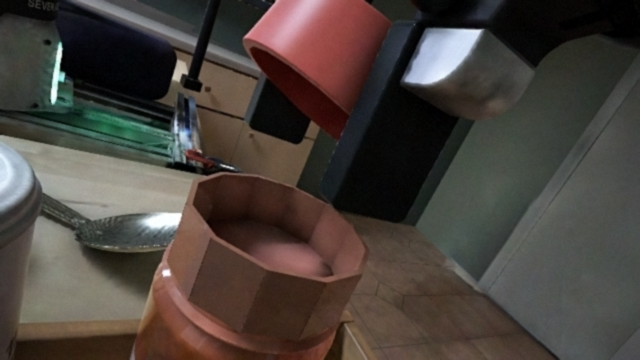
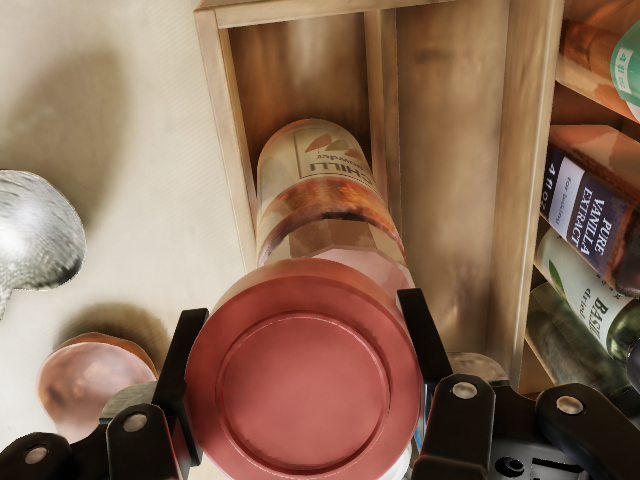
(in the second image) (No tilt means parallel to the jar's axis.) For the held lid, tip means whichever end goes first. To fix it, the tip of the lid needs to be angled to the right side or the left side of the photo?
It needs to be angled to the left side.
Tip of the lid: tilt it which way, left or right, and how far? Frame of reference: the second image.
3.0° to the left
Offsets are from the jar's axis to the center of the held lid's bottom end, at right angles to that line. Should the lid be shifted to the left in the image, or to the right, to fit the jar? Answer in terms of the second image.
It should be shifted to the right.
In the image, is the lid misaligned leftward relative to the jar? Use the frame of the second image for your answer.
Yes
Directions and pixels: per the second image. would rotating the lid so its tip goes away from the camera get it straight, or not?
no
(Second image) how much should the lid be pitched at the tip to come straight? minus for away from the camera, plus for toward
+22.3°
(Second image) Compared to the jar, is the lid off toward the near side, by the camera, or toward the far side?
Toward the near side, 6.4 mm.
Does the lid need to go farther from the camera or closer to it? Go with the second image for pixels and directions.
Farther from the camera, by 6.4 mm.
